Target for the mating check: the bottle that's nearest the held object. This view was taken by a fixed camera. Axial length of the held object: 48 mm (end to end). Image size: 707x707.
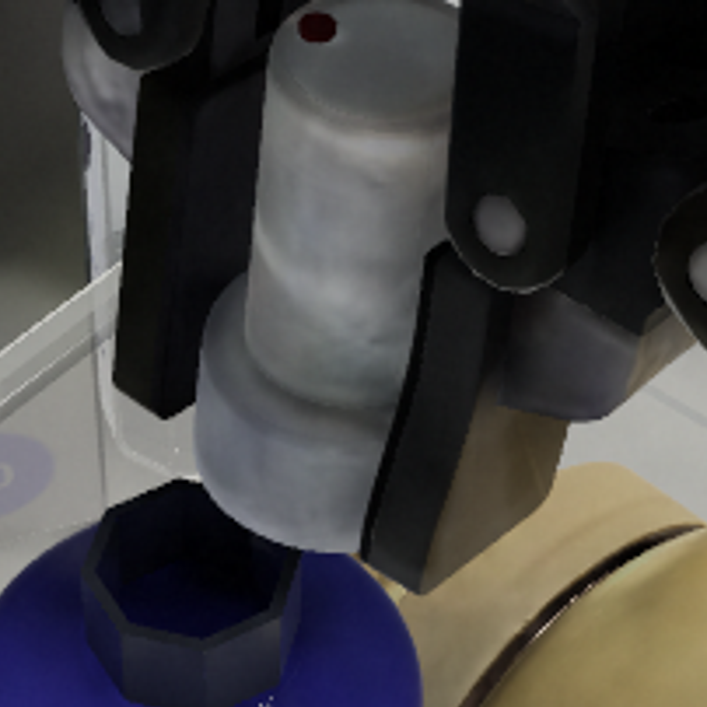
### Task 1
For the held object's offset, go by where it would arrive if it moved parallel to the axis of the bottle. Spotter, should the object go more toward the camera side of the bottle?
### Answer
Yes
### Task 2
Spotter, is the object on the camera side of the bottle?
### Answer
No
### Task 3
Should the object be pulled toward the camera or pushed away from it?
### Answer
pulled
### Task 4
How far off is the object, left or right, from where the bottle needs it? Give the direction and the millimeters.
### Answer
14.1 mm right
